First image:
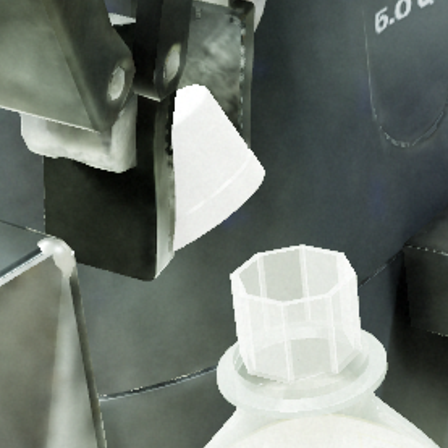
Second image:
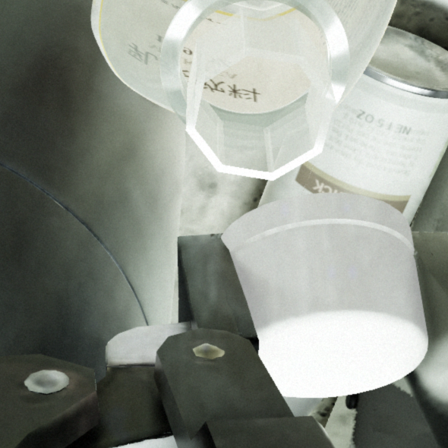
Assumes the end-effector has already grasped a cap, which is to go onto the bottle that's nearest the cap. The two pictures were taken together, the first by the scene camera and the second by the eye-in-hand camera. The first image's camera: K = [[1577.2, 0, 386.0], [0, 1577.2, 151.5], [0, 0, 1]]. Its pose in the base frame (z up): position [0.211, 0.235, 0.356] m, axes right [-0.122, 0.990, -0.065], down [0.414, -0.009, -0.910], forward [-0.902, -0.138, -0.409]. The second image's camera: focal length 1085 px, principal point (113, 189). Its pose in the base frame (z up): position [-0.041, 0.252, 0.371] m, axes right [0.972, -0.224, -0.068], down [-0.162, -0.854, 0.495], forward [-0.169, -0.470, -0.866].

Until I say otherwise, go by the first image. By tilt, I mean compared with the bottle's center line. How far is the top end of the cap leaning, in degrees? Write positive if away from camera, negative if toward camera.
+9°
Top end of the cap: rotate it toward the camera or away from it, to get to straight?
Toward
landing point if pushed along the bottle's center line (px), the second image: (304, 193)
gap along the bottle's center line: 15 mm
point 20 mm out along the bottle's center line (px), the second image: (266, 177)
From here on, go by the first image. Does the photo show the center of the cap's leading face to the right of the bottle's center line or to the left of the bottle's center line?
left
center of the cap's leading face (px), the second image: (312, 243)
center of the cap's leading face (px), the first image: (198, 214)
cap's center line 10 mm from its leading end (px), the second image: (320, 301)
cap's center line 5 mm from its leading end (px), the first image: (183, 192)
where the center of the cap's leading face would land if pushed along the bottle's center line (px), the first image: (207, 286)
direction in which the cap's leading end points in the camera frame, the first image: [0.52, 0.81, 0.27]
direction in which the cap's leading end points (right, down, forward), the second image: [-0.02, -0.84, 0.54]
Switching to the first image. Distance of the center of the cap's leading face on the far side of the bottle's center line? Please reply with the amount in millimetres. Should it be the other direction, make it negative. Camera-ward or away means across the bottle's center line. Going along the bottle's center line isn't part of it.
-1
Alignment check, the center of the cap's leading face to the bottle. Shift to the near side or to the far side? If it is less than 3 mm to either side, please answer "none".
none
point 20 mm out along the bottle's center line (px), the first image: (282, 178)
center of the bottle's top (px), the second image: (259, 116)
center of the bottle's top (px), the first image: (292, 274)
